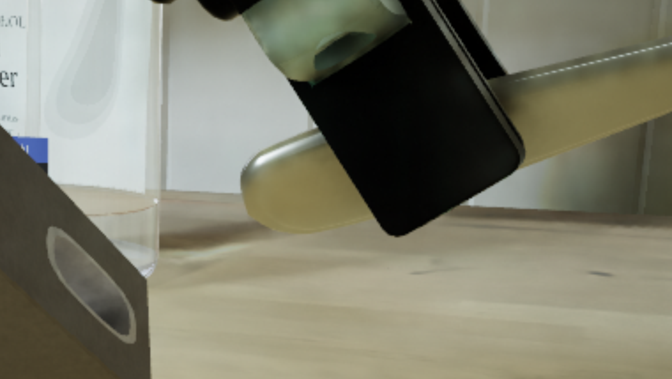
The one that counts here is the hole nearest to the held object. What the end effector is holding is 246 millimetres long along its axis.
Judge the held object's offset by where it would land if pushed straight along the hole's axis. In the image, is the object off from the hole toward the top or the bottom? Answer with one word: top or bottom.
top
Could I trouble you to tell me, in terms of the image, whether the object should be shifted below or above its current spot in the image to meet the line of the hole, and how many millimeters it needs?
Below, 6 mm
